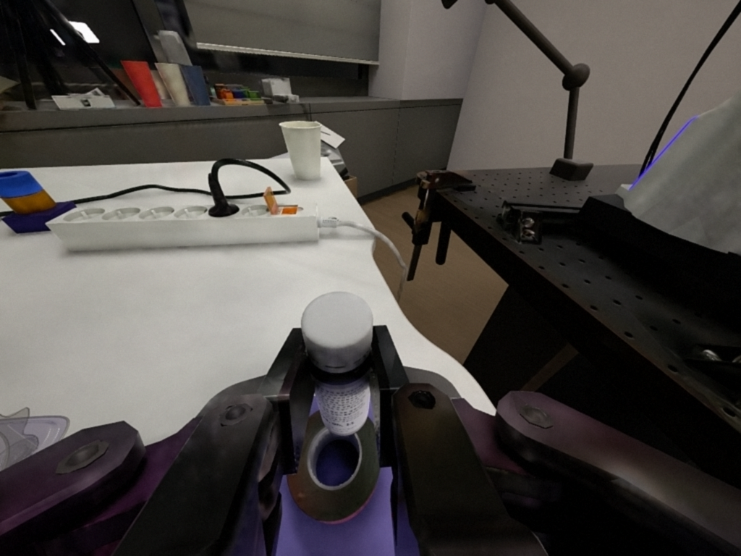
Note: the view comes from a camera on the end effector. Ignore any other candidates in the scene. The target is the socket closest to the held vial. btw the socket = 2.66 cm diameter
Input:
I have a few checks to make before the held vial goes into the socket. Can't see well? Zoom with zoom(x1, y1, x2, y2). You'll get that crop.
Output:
zoom(170, 250, 460, 540)
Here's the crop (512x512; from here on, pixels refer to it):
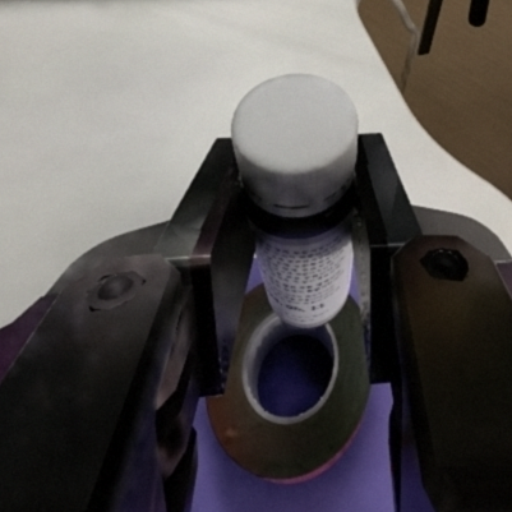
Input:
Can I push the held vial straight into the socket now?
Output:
Not yet. Move the held vial 8.6 mm left and 10.6 mm closer to the camera. Then slide it straight in.
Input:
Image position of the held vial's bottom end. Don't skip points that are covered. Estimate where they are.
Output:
(309, 283)
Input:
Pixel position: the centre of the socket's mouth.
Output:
(290, 359)
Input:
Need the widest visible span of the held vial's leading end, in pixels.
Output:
89 px
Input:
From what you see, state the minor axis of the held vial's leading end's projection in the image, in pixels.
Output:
79 px
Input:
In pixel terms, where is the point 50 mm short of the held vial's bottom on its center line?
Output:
(302, 200)
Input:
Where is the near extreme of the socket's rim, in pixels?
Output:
(297, 415)
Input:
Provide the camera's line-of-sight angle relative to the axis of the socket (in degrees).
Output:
13°
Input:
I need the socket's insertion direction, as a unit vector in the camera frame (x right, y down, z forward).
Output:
[-0.04, 0.76, 0.65]
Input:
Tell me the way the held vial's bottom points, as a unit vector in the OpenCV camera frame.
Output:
[-0.04, 0.74, 0.67]
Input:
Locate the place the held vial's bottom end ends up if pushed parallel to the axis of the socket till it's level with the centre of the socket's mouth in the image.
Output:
(311, 314)
